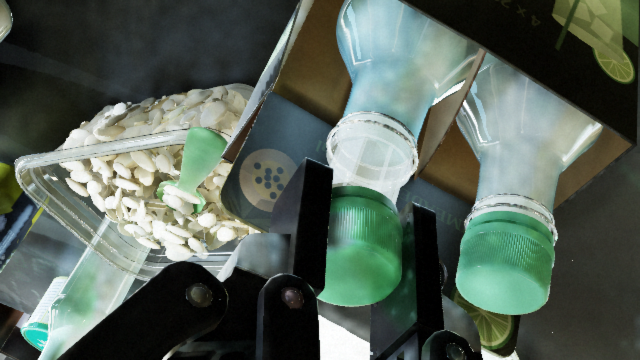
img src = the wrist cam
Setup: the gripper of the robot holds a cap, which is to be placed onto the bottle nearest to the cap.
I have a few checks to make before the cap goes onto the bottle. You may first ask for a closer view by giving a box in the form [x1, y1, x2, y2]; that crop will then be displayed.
[280, 120, 450, 290]
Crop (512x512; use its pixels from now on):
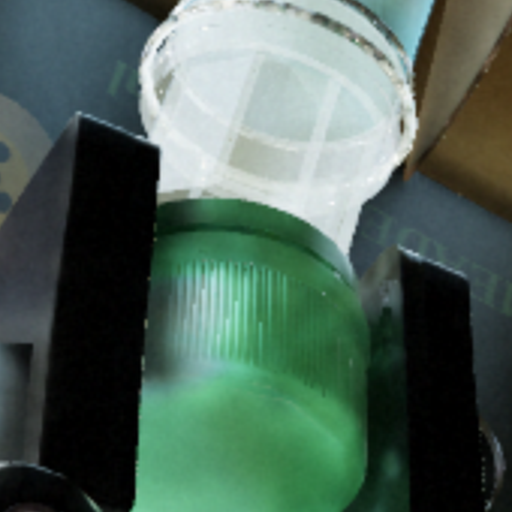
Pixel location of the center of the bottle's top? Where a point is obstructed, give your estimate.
[226, 250]
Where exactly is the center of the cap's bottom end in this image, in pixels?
[215, 298]
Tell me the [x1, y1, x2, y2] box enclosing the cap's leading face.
[71, 195, 360, 392]
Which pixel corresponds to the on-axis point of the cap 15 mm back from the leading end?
[210, 435]
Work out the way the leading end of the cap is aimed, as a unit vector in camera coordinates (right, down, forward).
[0.06, -0.69, 0.72]
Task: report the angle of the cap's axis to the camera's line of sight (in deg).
47°
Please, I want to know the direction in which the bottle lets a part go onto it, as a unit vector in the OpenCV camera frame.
[0.29, -0.75, 0.59]
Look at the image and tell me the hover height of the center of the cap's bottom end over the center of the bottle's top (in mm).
5.5 mm
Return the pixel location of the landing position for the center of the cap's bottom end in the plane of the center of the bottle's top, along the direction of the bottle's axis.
[231, 248]
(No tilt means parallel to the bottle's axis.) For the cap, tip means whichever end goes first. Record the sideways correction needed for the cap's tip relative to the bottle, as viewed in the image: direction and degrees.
Right, 12°
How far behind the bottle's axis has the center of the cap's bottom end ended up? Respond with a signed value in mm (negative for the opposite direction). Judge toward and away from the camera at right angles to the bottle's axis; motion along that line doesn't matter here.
-0.6
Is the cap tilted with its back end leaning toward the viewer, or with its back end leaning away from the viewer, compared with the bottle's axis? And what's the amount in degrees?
toward, 10°
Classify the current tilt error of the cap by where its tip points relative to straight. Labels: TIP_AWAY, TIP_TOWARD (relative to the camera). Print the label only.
TIP_AWAY
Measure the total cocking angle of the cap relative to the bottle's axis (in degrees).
15°
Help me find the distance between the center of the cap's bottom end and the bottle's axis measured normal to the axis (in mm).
0.7 mm
